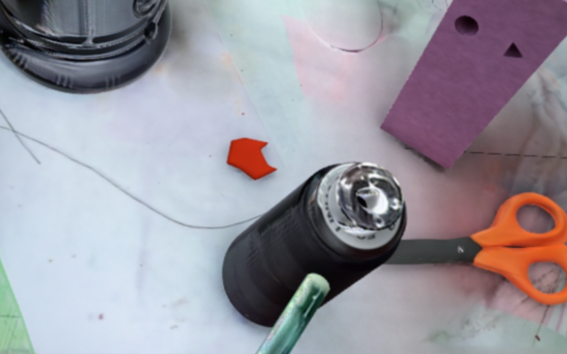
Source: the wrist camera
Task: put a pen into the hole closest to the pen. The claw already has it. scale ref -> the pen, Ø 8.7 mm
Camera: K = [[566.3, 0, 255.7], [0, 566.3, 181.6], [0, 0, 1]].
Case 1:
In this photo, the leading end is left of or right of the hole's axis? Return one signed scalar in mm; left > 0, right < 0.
-5.9

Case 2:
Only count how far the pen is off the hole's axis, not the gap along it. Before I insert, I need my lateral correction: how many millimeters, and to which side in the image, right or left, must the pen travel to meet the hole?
5.9 mm, left

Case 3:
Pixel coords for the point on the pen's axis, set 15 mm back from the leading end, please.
(296, 316)

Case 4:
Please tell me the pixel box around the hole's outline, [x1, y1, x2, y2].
[454, 15, 478, 36]

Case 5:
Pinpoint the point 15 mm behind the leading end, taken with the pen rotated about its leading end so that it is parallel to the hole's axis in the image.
(295, 317)

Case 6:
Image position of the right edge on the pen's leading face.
(331, 287)

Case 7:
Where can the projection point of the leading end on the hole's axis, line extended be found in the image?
(303, 271)

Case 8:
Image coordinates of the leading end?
(319, 280)

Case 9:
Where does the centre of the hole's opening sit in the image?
(466, 26)

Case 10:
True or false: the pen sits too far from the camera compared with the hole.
False

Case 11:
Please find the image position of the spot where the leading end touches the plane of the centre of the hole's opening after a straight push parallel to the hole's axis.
(480, 30)
